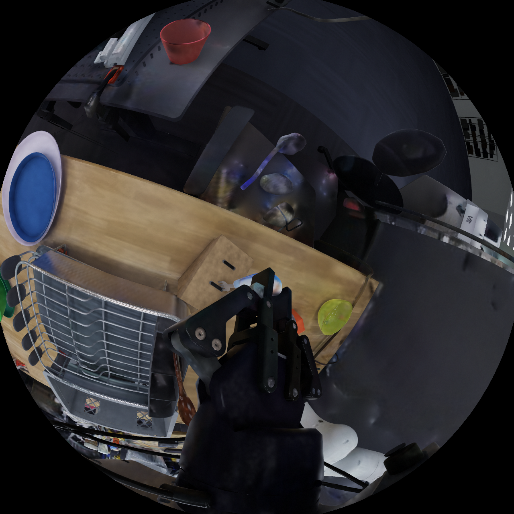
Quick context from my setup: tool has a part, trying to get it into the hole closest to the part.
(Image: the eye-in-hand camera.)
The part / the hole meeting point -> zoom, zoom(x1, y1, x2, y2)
zoom(180, 230, 280, 330)
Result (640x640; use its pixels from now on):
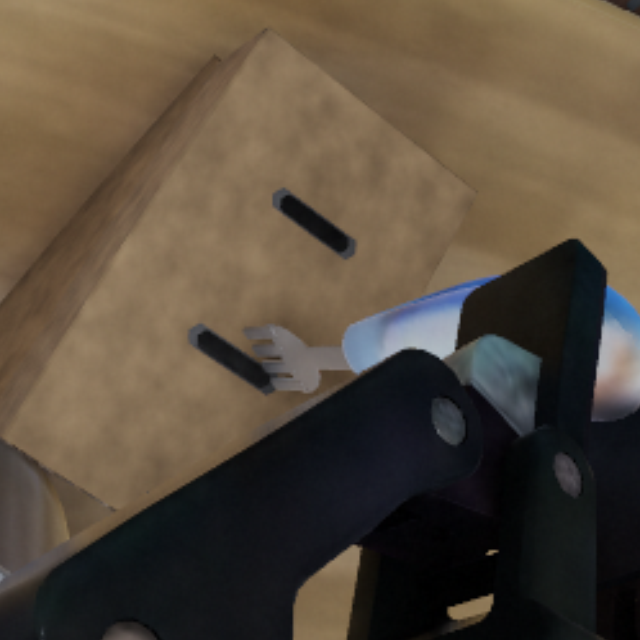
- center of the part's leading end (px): (260, 358)
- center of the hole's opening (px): (233, 359)
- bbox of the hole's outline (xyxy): [196, 330, 269, 387]
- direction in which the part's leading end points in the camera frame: [-0.54, 0.15, 0.83]
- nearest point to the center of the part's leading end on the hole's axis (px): (235, 359)
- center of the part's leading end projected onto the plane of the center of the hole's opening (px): (258, 358)
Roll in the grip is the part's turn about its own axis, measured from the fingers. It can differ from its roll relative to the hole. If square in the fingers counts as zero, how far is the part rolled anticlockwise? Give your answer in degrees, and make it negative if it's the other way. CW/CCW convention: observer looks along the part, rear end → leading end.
-21
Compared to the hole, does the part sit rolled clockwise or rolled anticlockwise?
clockwise
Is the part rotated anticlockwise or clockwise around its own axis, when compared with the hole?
clockwise
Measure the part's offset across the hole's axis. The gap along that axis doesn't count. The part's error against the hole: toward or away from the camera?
Away
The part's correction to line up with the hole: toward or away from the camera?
Toward
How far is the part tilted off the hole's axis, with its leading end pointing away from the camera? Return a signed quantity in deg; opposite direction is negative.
-1
